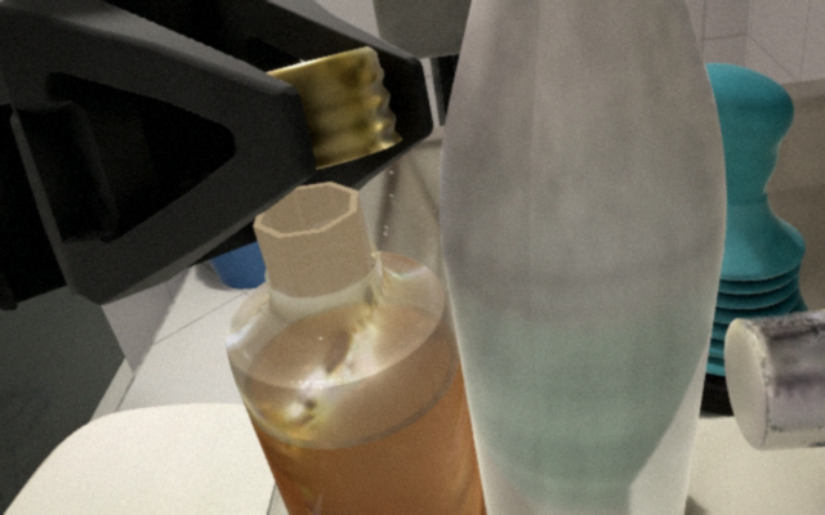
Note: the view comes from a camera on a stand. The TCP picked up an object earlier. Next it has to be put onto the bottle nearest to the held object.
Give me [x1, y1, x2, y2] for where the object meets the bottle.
[190, 20, 510, 340]
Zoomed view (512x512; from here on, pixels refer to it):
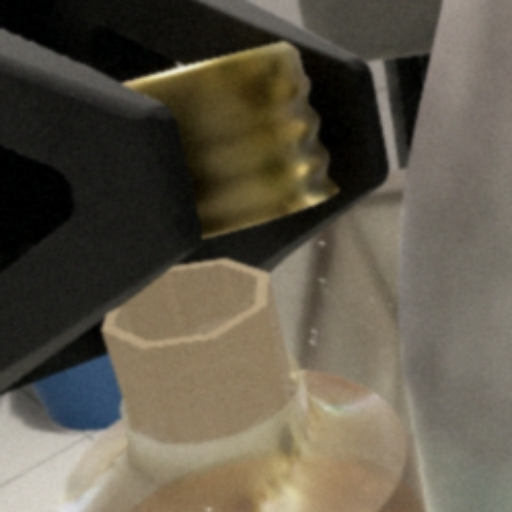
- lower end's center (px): (232, 217)
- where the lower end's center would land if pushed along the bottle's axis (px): (244, 268)
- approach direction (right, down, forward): [0.16, 0.83, 0.54]
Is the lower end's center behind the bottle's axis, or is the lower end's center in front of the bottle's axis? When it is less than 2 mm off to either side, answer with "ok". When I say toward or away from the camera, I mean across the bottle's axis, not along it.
behind
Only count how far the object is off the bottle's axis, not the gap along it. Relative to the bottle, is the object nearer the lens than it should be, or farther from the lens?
Farther
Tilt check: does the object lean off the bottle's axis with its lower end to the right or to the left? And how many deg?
2° right
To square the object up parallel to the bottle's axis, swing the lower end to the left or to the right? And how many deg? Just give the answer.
2° left
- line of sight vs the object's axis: 84°
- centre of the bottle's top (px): (187, 300)
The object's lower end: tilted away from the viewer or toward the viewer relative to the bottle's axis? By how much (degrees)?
18° toward
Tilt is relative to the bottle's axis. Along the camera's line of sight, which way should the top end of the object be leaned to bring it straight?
Toward the camera
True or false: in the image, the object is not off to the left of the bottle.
True
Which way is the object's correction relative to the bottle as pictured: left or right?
Left
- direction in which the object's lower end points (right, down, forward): [0.24, 0.93, 0.26]
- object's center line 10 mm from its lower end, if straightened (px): (214, 138)
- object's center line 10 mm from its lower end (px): (209, 134)
